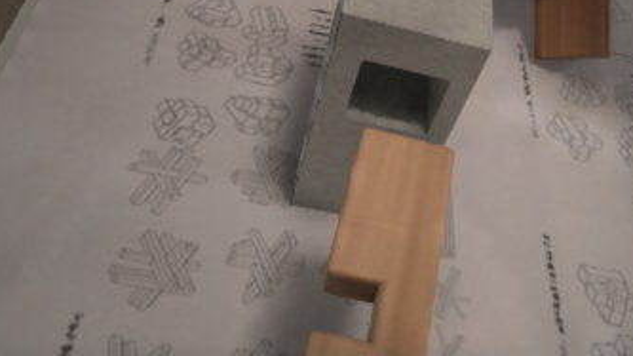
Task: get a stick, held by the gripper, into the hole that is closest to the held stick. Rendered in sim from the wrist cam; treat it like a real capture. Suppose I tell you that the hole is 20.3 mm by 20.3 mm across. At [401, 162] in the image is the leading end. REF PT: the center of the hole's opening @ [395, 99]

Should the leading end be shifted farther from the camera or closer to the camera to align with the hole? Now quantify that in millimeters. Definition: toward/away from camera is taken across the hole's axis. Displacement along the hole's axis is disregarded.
farther, 4 mm
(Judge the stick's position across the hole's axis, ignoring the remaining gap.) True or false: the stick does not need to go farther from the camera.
False
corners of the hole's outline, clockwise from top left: [362, 59], [451, 81], [426, 135], [343, 117]
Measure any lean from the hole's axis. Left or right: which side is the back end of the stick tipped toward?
Left
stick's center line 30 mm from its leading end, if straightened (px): [388, 301]
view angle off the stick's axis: 54°
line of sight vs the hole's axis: 48°
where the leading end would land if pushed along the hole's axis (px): [408, 87]
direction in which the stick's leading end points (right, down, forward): [0.12, -0.72, 0.68]
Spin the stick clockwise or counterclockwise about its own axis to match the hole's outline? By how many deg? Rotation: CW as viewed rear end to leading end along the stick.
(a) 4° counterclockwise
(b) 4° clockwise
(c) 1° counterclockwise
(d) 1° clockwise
b
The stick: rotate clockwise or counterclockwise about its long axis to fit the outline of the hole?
clockwise
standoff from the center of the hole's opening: 21 mm
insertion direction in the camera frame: [0.03, -0.72, 0.69]
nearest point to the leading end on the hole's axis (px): [387, 174]
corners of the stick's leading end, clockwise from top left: [363, 124], [457, 146], [436, 197], [351, 177]
